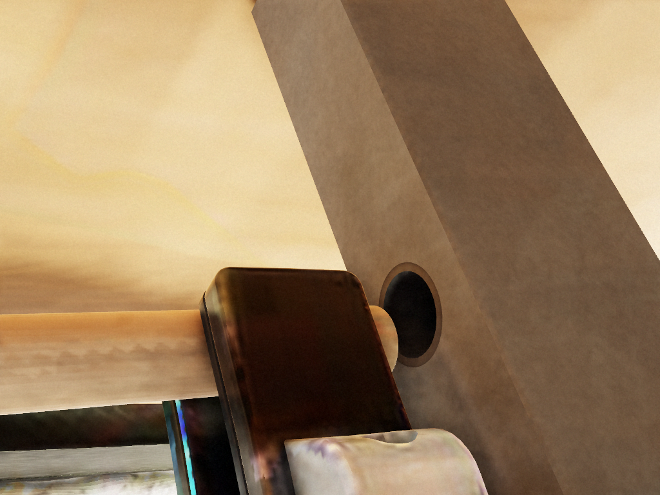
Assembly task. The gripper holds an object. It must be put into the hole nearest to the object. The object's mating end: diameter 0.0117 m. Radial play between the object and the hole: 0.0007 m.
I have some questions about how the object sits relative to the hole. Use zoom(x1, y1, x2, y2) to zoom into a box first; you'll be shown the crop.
zoom(80, 115, 460, 495)
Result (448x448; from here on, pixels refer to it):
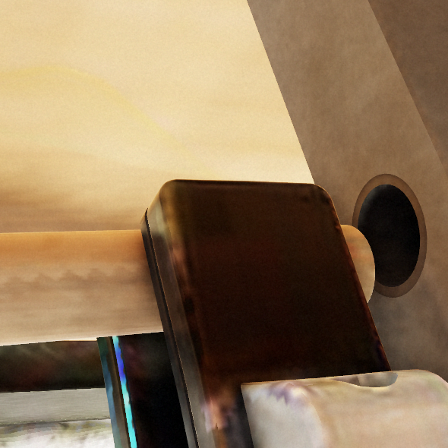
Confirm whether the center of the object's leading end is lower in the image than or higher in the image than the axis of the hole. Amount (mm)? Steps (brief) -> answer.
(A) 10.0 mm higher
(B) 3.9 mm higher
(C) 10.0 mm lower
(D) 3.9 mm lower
Leading end at (351, 269), hole at (387, 235)
Gap along the axis ≈ 2.6 mm
Pushed straight in, it lands at (367, 268)
Its miss has a component of 30.8 px down in the image
Scale that way ≈ 7.82 px/mm
Offset = 30.8 / 7.82 = 3.9 mm
Answer: D
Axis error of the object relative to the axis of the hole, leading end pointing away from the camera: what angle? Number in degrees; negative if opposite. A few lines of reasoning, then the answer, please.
If it were straight, the object would be seen about 55° from end-on
It's seen about 55° from end-on
Its back end leans 55 - 55 = 0°
Answer: 0
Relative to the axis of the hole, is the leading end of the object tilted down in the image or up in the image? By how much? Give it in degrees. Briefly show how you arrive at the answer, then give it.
Leading end at (351, 269)
30 mm back along its center line: (132, 280)
If it were straight, that would be at (132, 289)
The difference has a component of 9.1 px up in the image
At about 8.97 px/mm, that's 9.1 / 8.97 = 1.0 mm
Its back end leans asin(1.0 / 30) = 2° that way, so its leading end points down in the image
Answer: down, 2°
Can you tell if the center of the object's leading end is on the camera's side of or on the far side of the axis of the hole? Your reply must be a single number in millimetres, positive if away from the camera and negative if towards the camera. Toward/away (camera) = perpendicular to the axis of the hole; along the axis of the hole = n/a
4.9
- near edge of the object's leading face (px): (378, 267)
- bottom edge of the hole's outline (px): (392, 287)
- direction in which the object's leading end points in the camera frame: [0.85, 0.02, 0.53]
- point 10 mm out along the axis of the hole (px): (321, 240)
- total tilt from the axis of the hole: 2°
